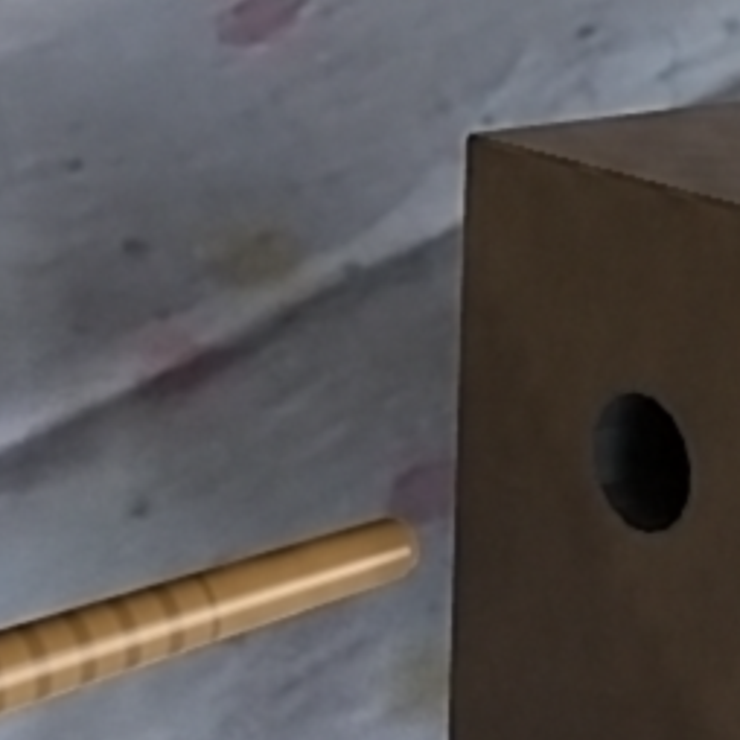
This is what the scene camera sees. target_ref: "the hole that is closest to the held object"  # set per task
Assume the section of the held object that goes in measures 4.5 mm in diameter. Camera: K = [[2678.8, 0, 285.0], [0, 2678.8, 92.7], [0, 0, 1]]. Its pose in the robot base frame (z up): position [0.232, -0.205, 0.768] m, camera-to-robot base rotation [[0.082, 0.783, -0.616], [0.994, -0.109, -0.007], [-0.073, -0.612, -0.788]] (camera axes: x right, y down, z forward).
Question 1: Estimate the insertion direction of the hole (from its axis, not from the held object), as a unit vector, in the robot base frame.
[-0.35, 0.82, -0.45]

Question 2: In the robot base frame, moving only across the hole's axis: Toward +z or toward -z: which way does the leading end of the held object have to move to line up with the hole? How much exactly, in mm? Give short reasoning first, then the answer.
Move toward the bottom of the picture ≈ -1.5 mm, along [0.87, 0.11, -0.47]
Move away from the viewer ≈ -4.9 mm, along [-0.34, -0.56, -0.76]
z: -1.5 × -0.47 + -4.9 × -0.76 = 4.4 mm
=> 4.4 mm +z

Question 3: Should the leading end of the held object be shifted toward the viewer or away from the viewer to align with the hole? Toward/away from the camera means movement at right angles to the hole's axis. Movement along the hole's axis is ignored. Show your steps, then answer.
Leading end at [412, 540], hole at [641, 462]
Gap along the axis ≈ 14.3 mm
Pushed straight in, it lands at [596, 498]
Its miss has a component of 51.9 px away from the viewer
Scale that way ≈ 10.58 px/mm
Offset = 51.9 / 10.58 = 4.9 mm
=> Toward

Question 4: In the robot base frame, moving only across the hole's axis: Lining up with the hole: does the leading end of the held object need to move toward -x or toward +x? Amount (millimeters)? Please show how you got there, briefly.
Move toward the bottom of the picture ≈ -1.5 mm, along [0.87, 0.11, -0.47]
Move away from the viewer ≈ -4.9 mm, along [-0.34, -0.56, -0.76]
x: -1.5 × 0.87 + -4.9 × -0.34 = 0.4 mm
=> 0.4 mm +x

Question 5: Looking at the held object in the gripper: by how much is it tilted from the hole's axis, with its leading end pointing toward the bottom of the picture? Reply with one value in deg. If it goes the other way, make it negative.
-4

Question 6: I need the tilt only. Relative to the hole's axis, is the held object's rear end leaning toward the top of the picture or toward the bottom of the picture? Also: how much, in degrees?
4° down

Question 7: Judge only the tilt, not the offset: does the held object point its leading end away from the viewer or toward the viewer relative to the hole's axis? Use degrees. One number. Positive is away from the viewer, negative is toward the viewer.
-6

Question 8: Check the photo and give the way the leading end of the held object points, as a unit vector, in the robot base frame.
[-0.37, 0.87, -0.33]
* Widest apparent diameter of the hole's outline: 143 px
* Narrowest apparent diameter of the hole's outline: 92 px
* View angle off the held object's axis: 61°
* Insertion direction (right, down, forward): [0.82, -0.09, 0.57]
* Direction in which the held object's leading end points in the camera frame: [0.86, -0.18, 0.48]
